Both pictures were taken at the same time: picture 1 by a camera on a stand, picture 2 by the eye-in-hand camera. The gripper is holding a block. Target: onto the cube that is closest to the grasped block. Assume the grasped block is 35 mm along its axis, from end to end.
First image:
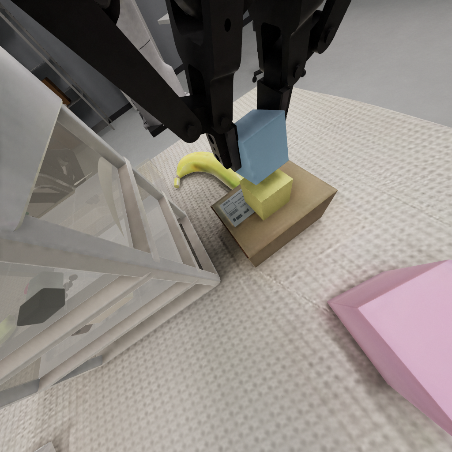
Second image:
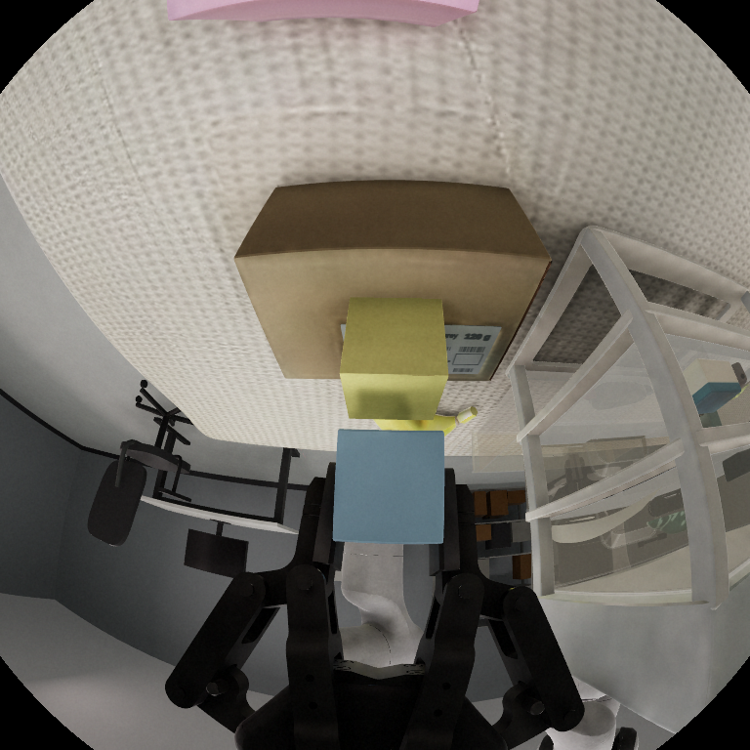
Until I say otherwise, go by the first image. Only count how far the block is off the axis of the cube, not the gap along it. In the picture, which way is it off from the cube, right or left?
left

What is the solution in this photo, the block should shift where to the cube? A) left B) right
B

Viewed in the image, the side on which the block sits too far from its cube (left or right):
Left

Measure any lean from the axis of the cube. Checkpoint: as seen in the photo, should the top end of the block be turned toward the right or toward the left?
right

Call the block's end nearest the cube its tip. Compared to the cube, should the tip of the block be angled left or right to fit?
Left.

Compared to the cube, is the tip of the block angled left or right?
Right.

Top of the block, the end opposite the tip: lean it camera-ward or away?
Camera-ward

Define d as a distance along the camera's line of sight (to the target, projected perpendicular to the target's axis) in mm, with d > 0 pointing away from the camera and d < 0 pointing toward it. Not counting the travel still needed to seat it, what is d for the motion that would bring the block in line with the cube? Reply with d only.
-4.6

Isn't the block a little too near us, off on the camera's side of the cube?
No

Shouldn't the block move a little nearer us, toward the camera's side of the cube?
Yes
